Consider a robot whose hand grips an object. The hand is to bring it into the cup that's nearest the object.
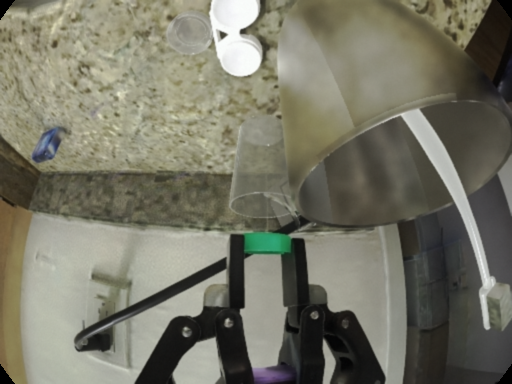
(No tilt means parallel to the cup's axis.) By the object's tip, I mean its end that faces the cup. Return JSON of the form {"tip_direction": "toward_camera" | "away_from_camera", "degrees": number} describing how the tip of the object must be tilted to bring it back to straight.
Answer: {"tip_direction": "away_from_camera", "degrees": 5}

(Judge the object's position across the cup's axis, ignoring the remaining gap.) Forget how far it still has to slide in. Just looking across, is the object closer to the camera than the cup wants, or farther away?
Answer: closer

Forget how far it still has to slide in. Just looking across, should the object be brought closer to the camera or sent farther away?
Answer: farther away
